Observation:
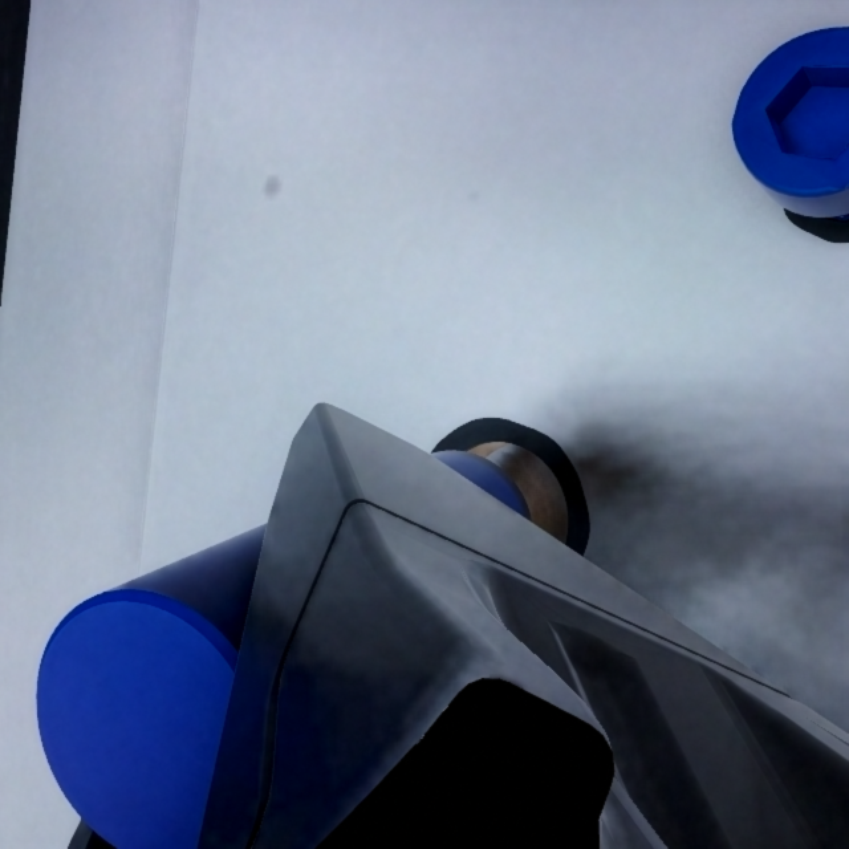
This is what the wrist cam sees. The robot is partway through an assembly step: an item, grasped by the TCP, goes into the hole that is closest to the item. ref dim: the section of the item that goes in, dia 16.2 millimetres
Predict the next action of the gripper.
Swing the item's rear end 10° toward the top of the picture and 6° away from the viewer, pivoting on its leading end. Then guide it straight in.
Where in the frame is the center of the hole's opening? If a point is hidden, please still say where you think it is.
(496, 518)
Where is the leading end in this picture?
(458, 527)
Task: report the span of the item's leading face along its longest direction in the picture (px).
158 px
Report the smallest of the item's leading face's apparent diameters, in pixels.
142 px
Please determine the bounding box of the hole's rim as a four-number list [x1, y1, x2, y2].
[429, 441, 566, 597]
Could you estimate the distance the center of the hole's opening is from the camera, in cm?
10.7 cm
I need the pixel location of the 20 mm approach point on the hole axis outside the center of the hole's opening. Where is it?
(400, 531)
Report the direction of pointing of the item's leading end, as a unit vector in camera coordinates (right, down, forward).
[0.38, -0.13, 0.91]
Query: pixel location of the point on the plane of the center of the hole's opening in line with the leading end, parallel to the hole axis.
(496, 521)
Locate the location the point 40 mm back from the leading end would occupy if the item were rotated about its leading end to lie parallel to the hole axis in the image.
(171, 566)
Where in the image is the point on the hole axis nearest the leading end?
(457, 523)
